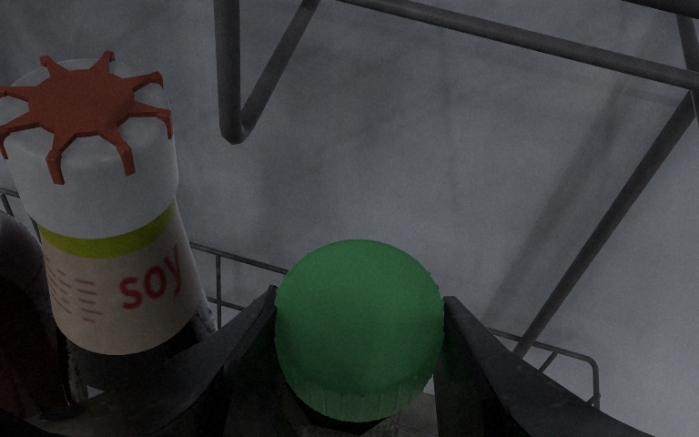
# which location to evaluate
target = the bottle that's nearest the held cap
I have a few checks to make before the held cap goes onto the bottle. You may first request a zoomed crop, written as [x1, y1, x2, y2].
[270, 217, 490, 437]
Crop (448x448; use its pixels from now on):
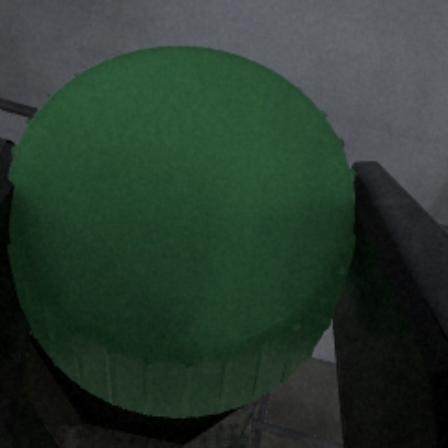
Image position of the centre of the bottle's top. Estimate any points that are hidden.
[156, 322]
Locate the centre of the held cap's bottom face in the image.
[177, 258]
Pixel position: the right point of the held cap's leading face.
[338, 299]
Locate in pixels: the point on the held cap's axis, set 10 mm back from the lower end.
[179, 218]
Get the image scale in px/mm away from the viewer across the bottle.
7.4
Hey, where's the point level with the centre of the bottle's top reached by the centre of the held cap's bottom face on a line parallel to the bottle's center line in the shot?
[156, 328]
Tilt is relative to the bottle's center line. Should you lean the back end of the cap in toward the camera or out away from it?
away
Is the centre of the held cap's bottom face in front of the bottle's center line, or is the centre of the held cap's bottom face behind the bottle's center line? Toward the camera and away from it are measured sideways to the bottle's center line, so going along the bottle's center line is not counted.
In front
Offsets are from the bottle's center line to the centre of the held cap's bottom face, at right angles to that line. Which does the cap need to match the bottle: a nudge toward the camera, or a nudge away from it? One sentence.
It needs a nudge away from the camera.
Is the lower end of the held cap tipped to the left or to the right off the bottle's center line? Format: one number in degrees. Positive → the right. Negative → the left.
6
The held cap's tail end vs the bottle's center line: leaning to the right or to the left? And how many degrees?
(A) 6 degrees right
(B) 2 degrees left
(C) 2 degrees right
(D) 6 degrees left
D
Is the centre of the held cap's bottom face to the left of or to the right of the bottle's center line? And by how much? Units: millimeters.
0.3 mm right
